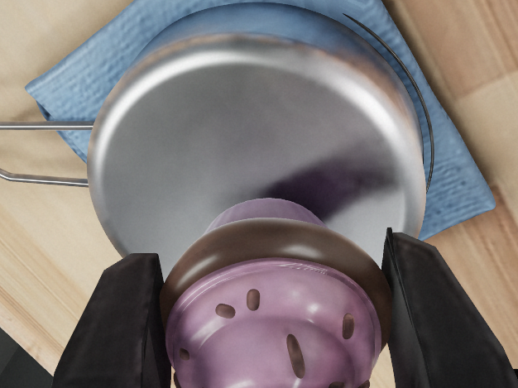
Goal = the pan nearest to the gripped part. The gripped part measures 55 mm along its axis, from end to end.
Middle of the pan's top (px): (246, 207)
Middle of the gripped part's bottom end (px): (264, 243)
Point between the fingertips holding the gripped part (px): (270, 278)
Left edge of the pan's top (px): (88, 165)
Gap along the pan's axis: 8.9 mm
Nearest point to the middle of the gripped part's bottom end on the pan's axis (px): (240, 227)
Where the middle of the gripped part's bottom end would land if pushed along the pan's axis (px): (269, 223)
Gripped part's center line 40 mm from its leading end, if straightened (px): (235, 368)
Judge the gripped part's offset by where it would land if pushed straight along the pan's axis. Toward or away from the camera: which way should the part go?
Toward the camera
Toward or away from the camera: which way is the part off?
Away from the camera
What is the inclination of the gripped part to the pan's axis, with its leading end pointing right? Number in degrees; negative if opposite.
-12.4
